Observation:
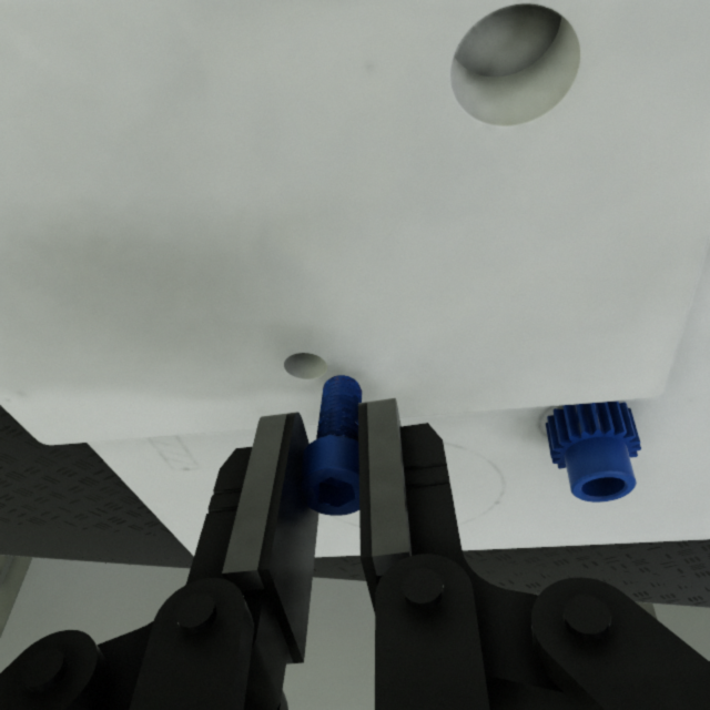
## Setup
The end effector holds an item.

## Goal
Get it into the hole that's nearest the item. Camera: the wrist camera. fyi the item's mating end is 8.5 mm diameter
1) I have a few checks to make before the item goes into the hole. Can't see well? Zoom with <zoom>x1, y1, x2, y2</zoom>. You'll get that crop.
<zoom>250, 340, 500, 590</zoom>
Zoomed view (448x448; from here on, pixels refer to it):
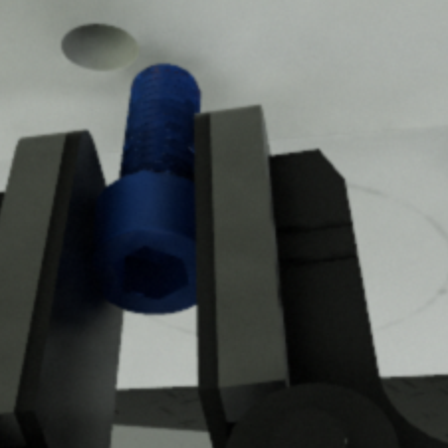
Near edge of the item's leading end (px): (168, 63)
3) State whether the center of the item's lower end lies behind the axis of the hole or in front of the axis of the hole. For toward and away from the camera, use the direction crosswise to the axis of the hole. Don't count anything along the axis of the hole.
Behind
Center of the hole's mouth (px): (99, 49)
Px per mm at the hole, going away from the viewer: 5.1
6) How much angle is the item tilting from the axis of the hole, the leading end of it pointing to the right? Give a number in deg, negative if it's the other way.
1
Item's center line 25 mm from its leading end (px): (155, 253)
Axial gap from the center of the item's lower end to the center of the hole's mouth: 4.9 mm
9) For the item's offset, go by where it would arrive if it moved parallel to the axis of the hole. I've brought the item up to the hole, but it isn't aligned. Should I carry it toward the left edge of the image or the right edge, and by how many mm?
The left edge, 8.1 mm
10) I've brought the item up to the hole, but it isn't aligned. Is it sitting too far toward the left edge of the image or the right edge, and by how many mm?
The right edge, 8.1 mm
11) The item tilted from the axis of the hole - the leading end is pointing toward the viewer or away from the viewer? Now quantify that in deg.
Away, 13°
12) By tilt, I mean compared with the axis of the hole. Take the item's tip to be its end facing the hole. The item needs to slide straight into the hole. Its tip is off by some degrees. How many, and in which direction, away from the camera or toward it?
13 degrees, away from the camera.
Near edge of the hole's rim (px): (100, 25)
